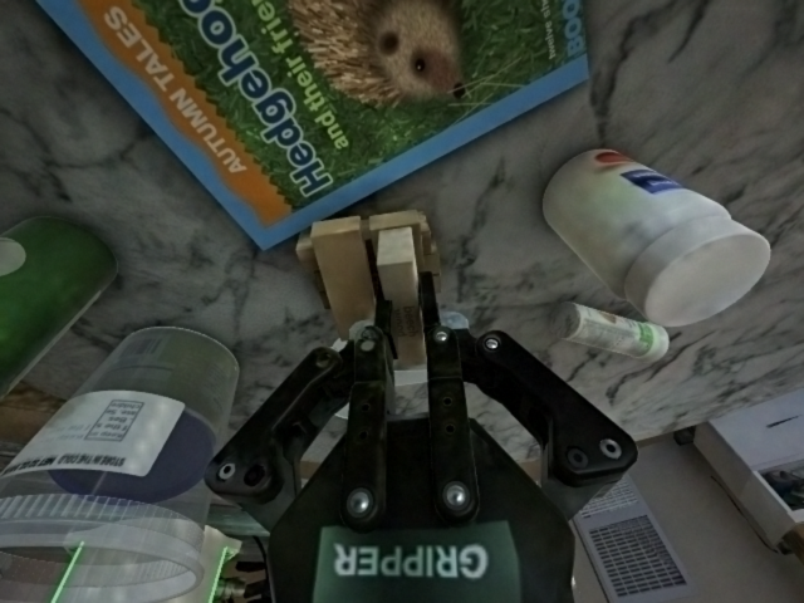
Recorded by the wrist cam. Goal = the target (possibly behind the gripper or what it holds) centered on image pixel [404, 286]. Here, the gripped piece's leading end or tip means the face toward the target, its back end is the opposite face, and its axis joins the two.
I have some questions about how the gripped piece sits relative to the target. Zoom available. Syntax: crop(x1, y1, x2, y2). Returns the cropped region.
crop(280, 130, 520, 370)
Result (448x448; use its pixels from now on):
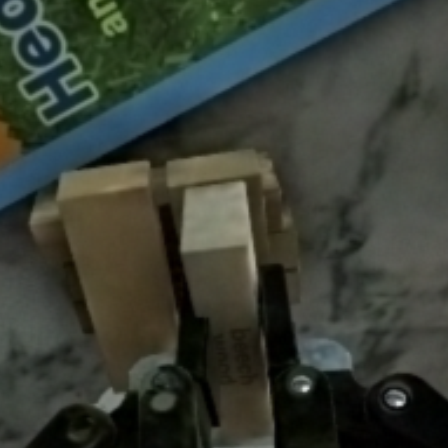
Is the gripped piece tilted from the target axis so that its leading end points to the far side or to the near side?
near side
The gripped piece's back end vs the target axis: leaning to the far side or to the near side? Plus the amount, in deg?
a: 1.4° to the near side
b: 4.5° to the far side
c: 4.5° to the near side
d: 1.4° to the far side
b
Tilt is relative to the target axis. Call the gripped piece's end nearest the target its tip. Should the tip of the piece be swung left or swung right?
It should be swung left.
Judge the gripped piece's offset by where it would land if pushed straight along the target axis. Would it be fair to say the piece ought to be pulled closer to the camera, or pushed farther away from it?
pushed
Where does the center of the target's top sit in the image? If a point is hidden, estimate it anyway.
(231, 291)
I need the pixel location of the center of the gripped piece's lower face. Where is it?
(233, 293)
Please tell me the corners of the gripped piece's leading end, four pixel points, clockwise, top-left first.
(183, 186), (244, 179), (270, 373), (224, 377)
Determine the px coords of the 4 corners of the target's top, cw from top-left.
(164, 186), (262, 170), (282, 372), (207, 384)
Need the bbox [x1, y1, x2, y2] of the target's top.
[164, 170, 282, 384]
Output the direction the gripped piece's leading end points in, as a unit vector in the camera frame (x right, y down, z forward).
[0.00, -0.71, 0.71]
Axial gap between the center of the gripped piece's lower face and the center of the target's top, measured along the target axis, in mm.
6.7 mm
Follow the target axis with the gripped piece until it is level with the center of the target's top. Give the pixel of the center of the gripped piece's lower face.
(230, 279)
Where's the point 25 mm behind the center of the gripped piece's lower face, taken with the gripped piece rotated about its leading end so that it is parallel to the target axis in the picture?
(243, 351)
